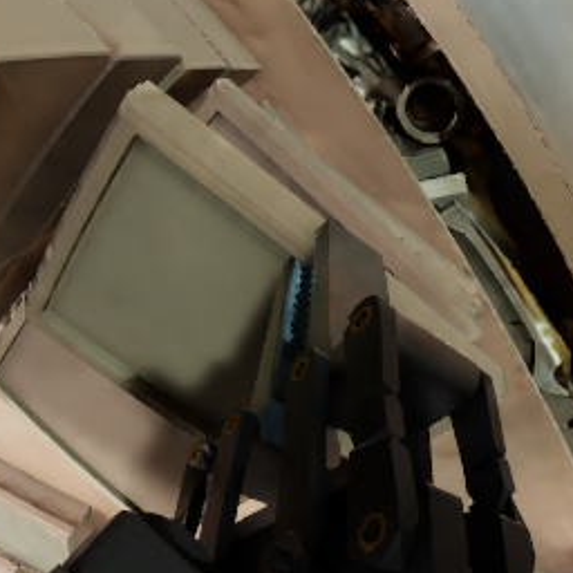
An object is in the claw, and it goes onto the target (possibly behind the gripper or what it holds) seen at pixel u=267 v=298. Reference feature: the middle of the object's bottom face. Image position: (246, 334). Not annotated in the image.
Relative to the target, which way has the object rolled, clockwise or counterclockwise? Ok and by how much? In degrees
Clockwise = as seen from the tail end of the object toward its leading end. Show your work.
Across its leading end, its midline runs from (75, 206) to (398, 441)
Matched to the target, that would run from (77, 203) to (395, 442)
So it's rolled about 1° counterclockwise
=> counterclockwise, 1°
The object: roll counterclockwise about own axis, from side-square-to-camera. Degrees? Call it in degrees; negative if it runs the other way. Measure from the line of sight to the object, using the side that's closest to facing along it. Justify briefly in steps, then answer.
Across its leading end, its midline runs from (75, 206) to (398, 441)
Square to the camera, that would run from (63, 249) to (430, 414)
So it's rolled about 16° clockwise
=> -16
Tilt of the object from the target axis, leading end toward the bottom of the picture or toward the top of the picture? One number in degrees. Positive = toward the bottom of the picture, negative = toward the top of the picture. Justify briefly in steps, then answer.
Leading end at (246, 334)
10 mm back along its center line: (239, 349)
If it were straight, that would be at (238, 345)
The difference has a component of 4.3 px toward the bottom of the picture
At about 2.16 px/mm, that's 4.3 / 2.16 = 2.0 mm
Its tail end leans asin(2.0 / 10) = 12° that way, so its leading end points toward the top of the picture
=> -12
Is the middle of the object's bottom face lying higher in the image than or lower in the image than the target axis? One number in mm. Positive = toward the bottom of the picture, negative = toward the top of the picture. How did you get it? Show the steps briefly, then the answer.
Leading end at (246, 334), target at (267, 298)
Gap along the axis ≈ 46.2 mm
Pushed straight on, it lands at (273, 290)
Its miss has a component of 7.9 px toward the top of the picture
Scale that way ≈ 1.84 px/mm
Offset = 7.9 / 1.84 = 4.3 mm
=> -4.3
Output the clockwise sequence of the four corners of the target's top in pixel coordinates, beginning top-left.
(215, 83), (480, 336), (311, 463), (84, 265)
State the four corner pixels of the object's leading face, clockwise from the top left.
(146, 79), (507, 374), (313, 488), (33, 297)
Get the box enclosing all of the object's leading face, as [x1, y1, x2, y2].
[33, 79, 507, 488]
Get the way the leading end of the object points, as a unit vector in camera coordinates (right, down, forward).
[0.17, -0.60, 0.79]
